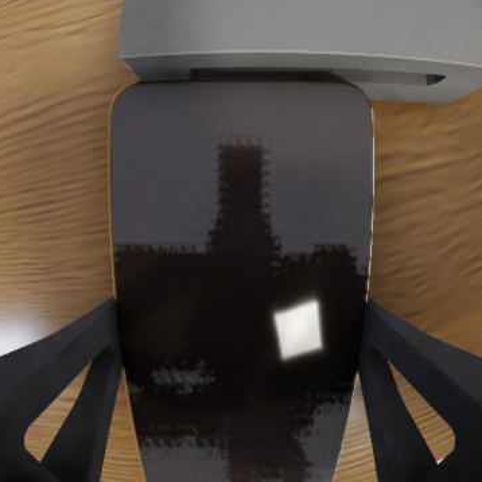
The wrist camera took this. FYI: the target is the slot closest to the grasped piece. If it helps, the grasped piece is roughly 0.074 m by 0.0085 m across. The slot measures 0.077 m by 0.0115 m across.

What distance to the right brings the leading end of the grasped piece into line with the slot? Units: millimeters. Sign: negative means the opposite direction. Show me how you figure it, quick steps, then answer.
Leading end at [241, 80], slot at [325, 74]
Gap along the axis ≈ 1.9 mm
Pushed straight in, it lands at [241, 74]
Its miss has a component of 84.3 px to the left
Scale that way ≈ 3.55 px/mm
Offset = 84.3 / 3.55 = 23.7 mm
Final answer: 23.7
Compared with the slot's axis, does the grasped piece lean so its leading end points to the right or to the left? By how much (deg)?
1° right
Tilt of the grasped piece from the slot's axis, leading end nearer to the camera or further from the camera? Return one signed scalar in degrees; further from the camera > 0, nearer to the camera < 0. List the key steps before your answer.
If it were straight, the grasped piece would be seen about 72° from end-on
It's seen about 76° from end-on
Its tail end leans 76 - 72 = 4° further from the camera, so its leading end points nearer to the camera
Final answer: -4
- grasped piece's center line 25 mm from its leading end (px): [241, 170]
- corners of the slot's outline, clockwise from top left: [186, 68], [449, 75], [431, 86], [192, 81]
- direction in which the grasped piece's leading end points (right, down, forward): [0.00, -1.00, 0.01]
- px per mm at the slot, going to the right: 3.5
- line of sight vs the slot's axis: 72°
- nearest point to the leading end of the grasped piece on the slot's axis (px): [325, 81]
